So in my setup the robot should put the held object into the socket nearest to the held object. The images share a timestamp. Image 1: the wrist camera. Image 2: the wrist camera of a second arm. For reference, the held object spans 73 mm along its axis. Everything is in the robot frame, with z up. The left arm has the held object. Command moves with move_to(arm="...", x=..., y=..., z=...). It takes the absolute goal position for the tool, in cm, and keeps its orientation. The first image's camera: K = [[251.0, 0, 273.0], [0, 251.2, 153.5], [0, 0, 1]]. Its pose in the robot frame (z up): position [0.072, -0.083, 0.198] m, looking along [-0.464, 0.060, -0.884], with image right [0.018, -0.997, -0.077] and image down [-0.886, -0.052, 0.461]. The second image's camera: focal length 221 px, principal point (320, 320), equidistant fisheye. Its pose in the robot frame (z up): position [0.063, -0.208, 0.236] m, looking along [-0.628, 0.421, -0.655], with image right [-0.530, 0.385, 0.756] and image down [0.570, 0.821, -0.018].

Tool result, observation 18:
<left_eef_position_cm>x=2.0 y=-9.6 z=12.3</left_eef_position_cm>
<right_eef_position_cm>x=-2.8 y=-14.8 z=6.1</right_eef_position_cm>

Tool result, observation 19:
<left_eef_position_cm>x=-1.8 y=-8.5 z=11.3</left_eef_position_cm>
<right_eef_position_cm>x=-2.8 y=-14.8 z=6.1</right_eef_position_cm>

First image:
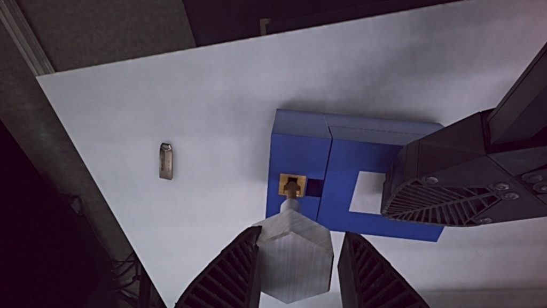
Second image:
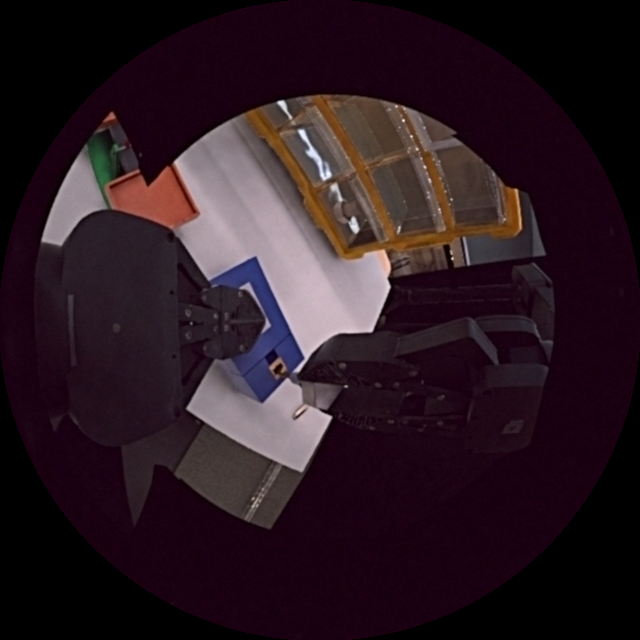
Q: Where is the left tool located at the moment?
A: x=-1.8 y=-8.5 z=11.3
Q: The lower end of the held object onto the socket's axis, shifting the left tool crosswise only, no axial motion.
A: move_to(arm="left", x=-2.2, y=-8.5, z=11.3)
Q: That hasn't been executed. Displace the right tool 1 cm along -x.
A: move_to(arm="right", x=-3.8, y=-14.8, z=6.1)
